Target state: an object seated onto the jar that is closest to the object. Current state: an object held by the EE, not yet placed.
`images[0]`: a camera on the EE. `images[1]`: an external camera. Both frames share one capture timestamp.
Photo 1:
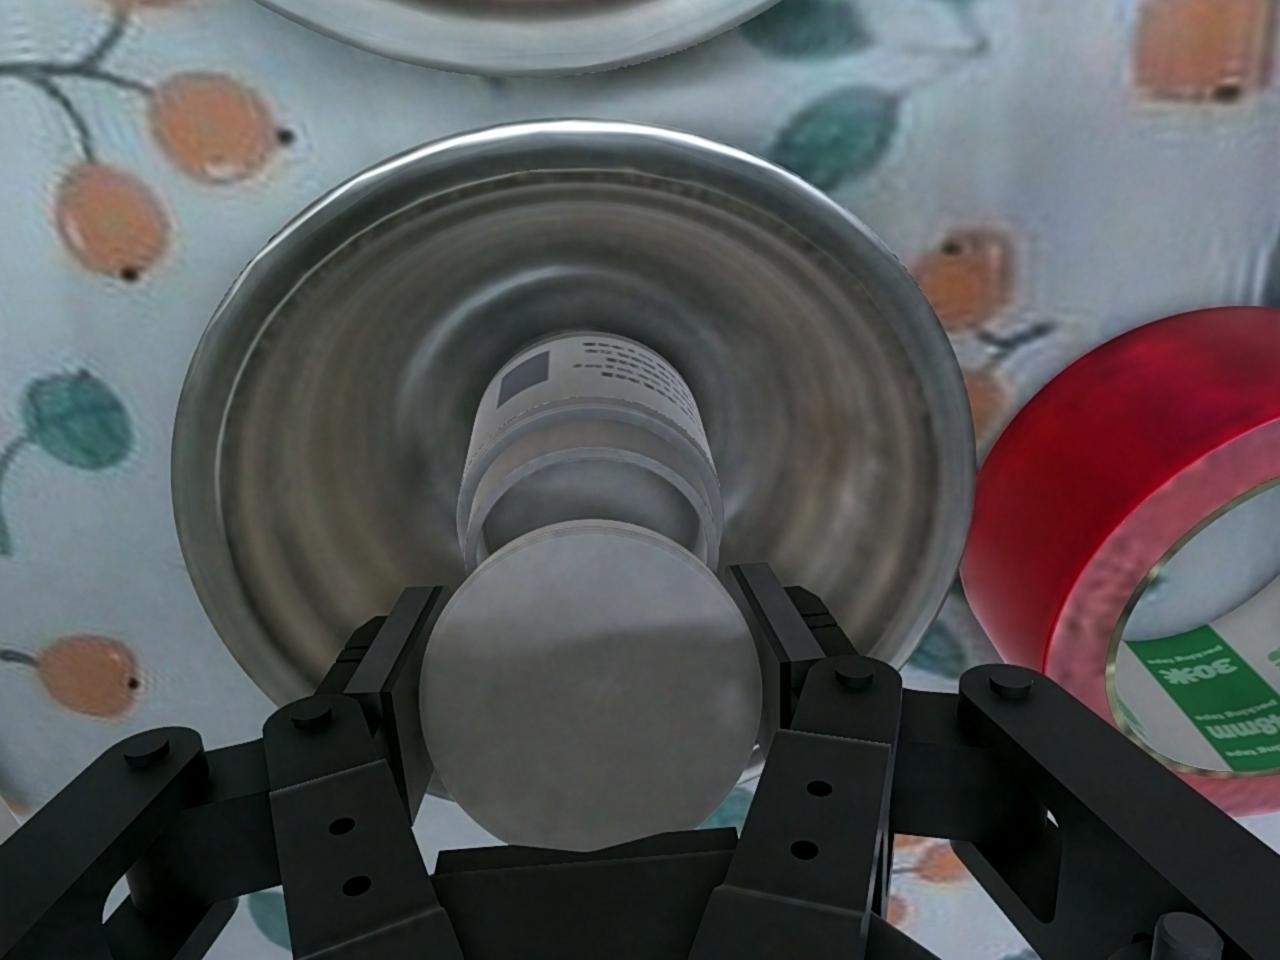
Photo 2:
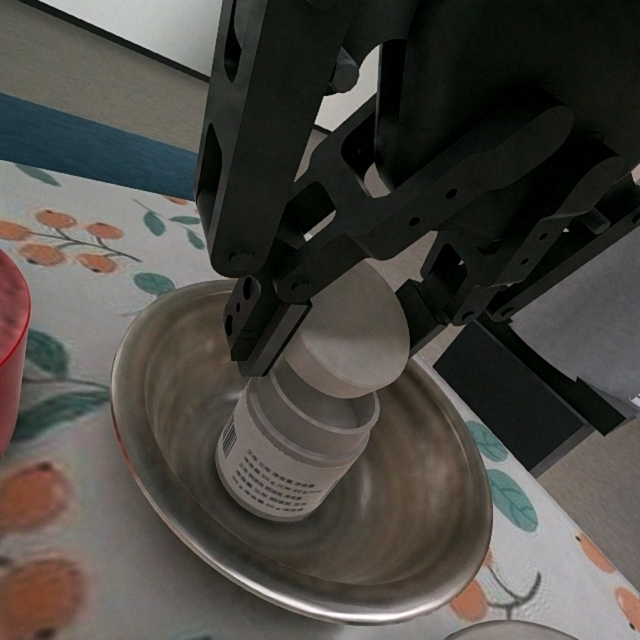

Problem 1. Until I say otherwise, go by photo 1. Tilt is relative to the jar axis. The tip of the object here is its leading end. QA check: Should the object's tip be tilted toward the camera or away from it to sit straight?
The tip should be tilted 25.5° toward the camera.
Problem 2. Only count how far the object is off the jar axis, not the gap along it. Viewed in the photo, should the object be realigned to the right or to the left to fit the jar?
Right
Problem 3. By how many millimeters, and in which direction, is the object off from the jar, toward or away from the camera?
12.3 mm away from the camera
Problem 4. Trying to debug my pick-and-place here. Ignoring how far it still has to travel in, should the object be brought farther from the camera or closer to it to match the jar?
Closer
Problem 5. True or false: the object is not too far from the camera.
False
